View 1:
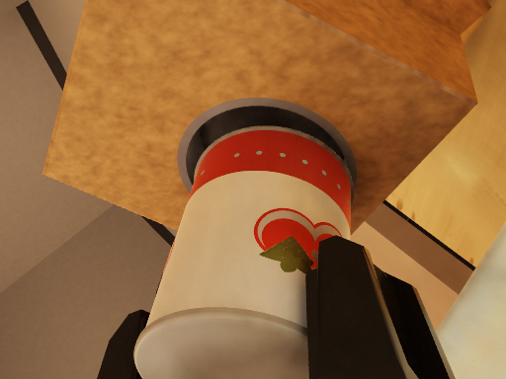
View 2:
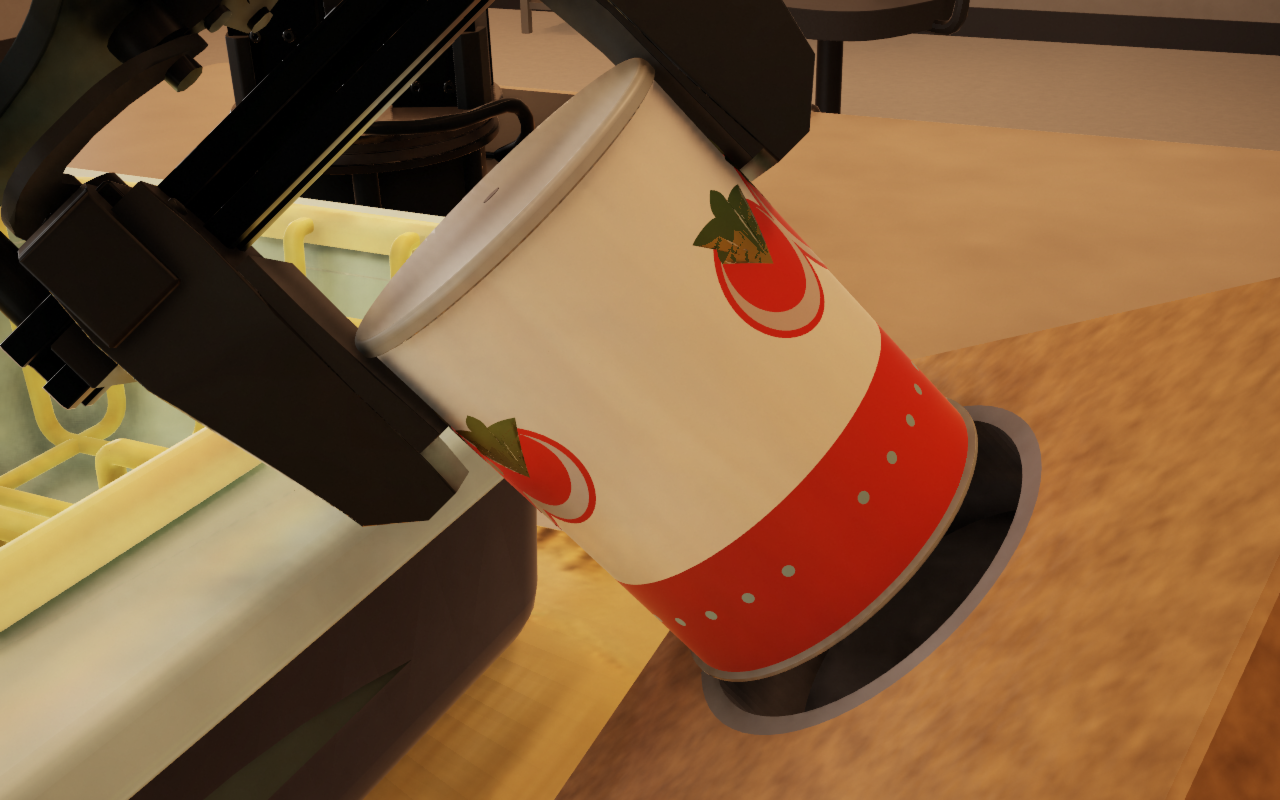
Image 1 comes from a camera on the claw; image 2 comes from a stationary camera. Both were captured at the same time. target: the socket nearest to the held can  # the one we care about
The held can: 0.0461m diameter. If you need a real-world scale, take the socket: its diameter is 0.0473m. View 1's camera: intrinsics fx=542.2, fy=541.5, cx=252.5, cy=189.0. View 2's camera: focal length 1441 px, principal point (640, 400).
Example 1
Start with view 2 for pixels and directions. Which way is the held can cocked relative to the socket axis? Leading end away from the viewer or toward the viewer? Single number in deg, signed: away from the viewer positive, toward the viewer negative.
0

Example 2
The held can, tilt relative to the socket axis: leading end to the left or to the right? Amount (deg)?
1 degree right

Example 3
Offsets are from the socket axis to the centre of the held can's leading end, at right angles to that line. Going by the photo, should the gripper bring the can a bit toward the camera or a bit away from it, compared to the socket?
A bit toward the camera, 3.7 mm.

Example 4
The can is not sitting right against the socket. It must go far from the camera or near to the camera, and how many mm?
Near to the camera, by 3.7 mm.
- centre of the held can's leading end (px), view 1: (272, 190)
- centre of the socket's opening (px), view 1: (265, 173)
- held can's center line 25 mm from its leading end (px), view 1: (261, 256)
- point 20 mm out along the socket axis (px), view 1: (255, 223)
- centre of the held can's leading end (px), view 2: (827, 533)
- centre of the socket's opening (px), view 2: (860, 560)
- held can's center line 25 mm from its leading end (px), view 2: (694, 399)
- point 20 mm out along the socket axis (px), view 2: (756, 452)
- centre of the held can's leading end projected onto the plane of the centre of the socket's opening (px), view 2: (847, 554)
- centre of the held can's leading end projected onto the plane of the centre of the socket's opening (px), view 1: (274, 181)

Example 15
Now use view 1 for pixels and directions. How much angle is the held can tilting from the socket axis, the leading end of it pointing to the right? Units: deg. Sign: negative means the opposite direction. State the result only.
-1
